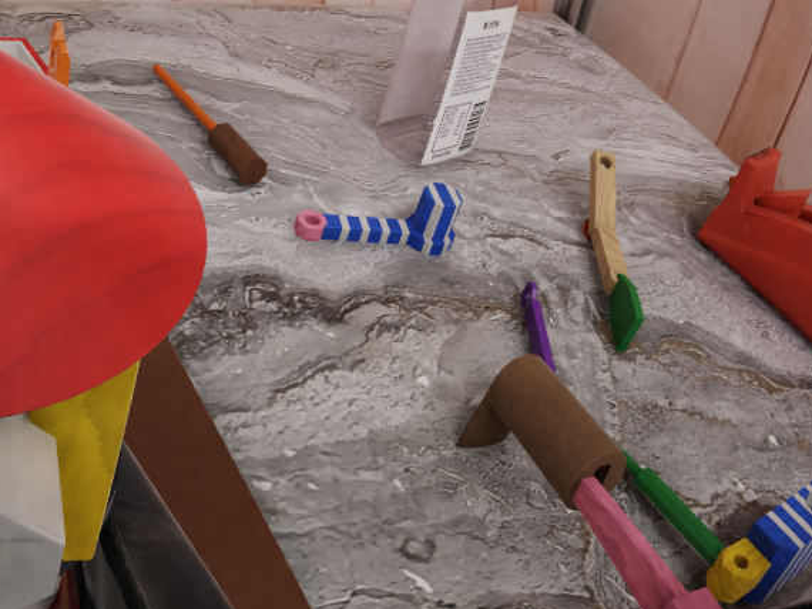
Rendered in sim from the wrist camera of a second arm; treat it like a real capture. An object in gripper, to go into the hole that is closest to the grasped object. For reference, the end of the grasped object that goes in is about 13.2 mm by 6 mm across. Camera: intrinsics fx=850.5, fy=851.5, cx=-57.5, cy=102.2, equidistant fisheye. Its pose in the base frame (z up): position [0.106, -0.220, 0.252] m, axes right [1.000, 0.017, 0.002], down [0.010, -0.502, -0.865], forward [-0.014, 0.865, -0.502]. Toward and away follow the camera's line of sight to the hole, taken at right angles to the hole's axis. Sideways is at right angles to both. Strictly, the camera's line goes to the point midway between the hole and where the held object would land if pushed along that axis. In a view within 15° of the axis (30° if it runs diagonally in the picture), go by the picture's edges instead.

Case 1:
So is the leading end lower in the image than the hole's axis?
Yes
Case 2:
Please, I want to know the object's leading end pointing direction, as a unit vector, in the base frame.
[0.05, 0.97, -0.22]
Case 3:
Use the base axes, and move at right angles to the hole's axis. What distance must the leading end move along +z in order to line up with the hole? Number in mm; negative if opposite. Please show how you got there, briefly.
Move toward the bottom of the picture ≈ -4.7 mm, along [-0.66, -0.14, -0.74]
Move to the far side ≈ 4.8 mm, along [0.75, -0.15, -0.64]
z: -4.7 × -0.74 + 4.8 × -0.64 = 0.4 mm
Answer: 0.4
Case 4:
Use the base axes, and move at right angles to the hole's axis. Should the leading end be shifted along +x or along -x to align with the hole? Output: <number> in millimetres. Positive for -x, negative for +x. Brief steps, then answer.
Move toward the bottom of the picture ≈ -4.7 mm, along [-0.66, -0.14, -0.74]
Move to the far side ≈ 4.8 mm, along [0.75, -0.15, -0.64]
x: -4.7 × -0.66 + 4.8 × 0.75 = 6.7 mm
Answer: -6.7
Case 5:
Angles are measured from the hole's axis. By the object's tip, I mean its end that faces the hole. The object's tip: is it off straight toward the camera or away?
Away, by 2°.
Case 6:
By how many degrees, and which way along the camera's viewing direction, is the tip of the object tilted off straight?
2° away from the camera
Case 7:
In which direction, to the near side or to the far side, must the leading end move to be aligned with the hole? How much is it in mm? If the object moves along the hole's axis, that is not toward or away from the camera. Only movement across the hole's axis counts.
4.8 mm to the far side
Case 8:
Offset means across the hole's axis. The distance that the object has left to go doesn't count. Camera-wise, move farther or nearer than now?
Farther
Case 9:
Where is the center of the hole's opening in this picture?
[596, 482]
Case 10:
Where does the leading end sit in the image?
[582, 487]
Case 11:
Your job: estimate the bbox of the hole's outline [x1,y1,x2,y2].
[581, 463, 612, 500]
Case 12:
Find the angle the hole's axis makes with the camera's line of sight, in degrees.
60
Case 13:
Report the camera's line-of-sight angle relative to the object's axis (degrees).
58
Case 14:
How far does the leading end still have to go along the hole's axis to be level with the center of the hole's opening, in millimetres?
0.3 mm
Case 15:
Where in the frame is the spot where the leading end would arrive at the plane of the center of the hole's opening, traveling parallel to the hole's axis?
[582, 486]
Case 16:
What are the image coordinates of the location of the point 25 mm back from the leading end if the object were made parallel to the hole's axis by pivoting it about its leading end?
[620, 537]
